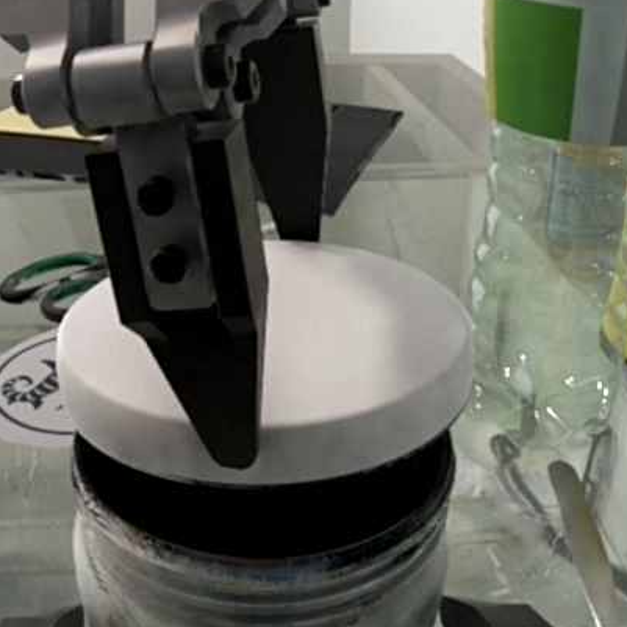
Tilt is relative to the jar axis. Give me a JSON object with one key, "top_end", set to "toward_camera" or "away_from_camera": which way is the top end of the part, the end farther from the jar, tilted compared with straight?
{"top_end": "away_from_camera"}
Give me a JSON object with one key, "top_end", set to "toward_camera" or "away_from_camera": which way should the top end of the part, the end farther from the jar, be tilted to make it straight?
{"top_end": "toward_camera"}
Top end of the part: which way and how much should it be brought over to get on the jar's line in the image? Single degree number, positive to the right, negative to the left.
2°
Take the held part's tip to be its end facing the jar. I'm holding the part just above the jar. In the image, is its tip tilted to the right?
Yes
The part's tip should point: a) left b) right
a
